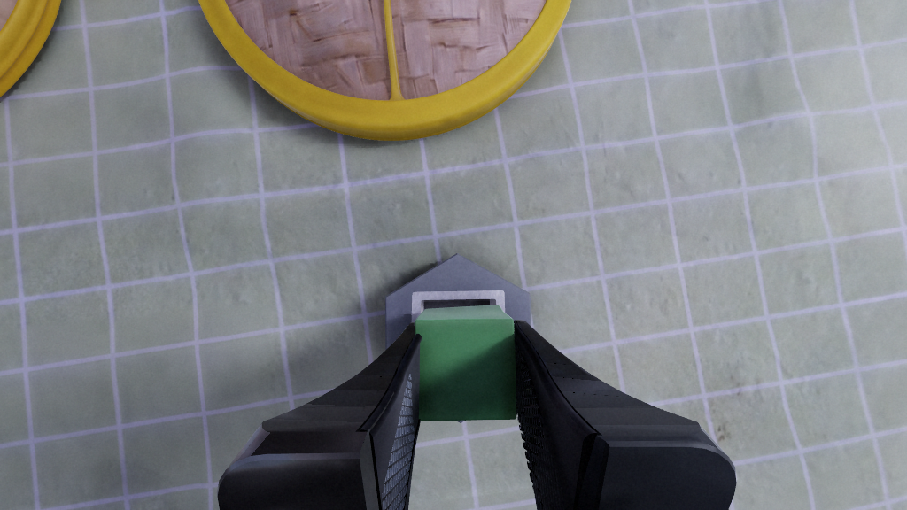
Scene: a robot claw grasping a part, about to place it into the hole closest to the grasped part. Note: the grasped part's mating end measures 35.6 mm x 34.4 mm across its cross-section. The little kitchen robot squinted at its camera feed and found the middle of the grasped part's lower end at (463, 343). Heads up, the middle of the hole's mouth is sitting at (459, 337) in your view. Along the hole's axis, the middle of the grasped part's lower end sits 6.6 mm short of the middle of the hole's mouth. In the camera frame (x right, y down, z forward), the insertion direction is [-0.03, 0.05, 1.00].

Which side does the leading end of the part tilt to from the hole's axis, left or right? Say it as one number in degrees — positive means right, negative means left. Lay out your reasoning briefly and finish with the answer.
Leading end at (463, 343)
30 mm back along its center line: (465, 365)
If it were straight, that would be at (468, 365)
The difference has a component of 3.1 px left
At about 2.8 px/mm, that's 3.1 / 2.8 = 1.1 mm
Its tail end leans asin(1.1 / 30) = 2° that way, so its leading end points right
Answer: 2
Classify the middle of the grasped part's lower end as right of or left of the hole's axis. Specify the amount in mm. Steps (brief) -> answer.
Leading end at (463, 343), hole at (459, 337)
Gap along the axis ≈ 6.6 mm
Pushed straight in, it lands at (462, 340)
Its miss has a component of 3.6 px right
Scale that way ≈ 2.08 px/mm
Offset = 3.6 / 2.08 = 1.7 mm
Answer: 1.7 mm right
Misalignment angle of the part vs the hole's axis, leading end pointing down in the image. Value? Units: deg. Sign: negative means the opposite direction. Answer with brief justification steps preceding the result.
Leading end at (463, 343)
30 mm back along its center line: (465, 365)
If it were straight, that would be at (468, 365)
The difference has a component of 0.3 px up in the image
At about 2.85 px/mm, that's 0.3 / 2.85 = 0.1 mm
Its tail end leans asin(0.1 / 30) = 0° that way
Answer: 0
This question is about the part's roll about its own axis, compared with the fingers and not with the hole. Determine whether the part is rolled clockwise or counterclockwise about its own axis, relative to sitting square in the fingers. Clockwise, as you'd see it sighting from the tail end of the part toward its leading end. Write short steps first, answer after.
Across its leading end, its midline runs from (425, 345) to (501, 342)
Square in the fingers, that would run from (425, 344) to (501, 343)
So it's rolled about 2° counterclockwise
Answer: Counterclockwise
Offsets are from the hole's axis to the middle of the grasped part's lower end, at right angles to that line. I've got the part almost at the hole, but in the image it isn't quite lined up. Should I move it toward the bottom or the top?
top
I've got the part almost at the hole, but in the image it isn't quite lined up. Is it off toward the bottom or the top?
bottom
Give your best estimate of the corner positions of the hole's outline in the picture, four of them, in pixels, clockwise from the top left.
(419, 300), (496, 298), (498, 374), (420, 376)
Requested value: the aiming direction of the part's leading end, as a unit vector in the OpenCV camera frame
[0.01, 0.05, 1.00]
